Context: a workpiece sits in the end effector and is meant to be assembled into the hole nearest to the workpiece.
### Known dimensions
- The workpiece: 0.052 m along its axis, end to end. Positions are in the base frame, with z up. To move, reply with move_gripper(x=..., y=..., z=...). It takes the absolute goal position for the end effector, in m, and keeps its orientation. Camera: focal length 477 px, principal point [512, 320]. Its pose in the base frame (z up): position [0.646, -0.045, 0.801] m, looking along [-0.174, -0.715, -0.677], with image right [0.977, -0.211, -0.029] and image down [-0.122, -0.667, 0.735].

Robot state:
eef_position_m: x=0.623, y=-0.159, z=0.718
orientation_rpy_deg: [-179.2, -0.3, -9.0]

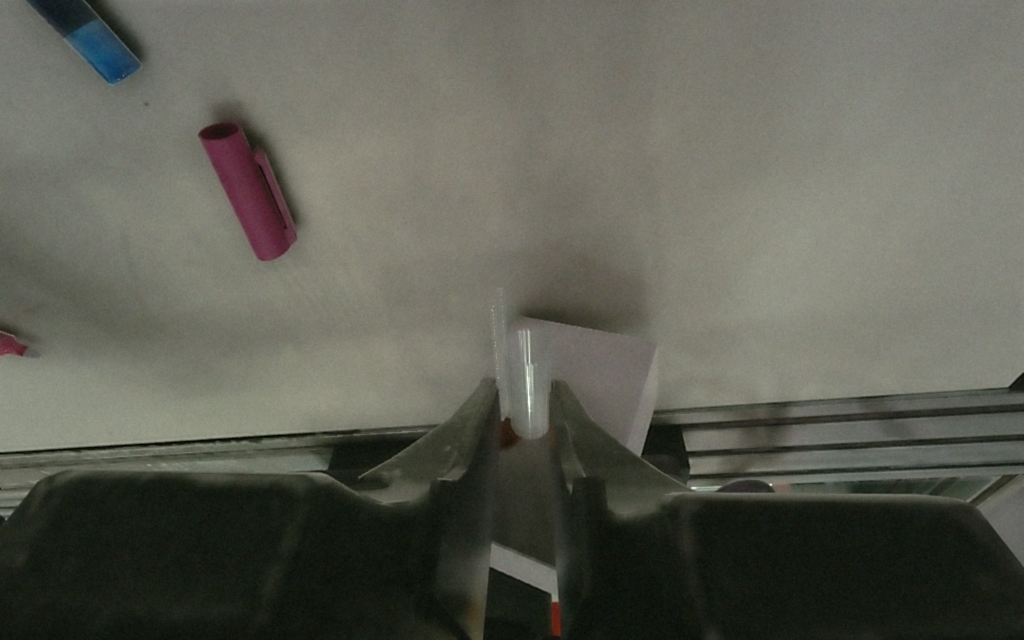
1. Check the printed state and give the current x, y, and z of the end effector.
x=0.623, y=-0.159, z=0.718

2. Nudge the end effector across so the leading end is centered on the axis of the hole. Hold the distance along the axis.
move_gripper(x=0.612, y=-0.159, z=0.715)
